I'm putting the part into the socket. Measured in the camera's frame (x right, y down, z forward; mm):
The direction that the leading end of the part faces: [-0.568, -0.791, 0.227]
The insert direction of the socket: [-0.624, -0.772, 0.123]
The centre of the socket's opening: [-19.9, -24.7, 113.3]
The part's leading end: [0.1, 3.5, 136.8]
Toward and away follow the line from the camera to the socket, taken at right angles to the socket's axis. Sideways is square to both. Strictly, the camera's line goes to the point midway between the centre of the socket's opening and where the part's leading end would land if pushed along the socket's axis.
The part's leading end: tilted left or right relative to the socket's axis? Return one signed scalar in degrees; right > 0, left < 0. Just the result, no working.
3.2
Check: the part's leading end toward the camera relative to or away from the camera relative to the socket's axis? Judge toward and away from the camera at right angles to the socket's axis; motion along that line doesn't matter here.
away
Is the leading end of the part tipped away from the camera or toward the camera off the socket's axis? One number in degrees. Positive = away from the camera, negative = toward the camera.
6.0
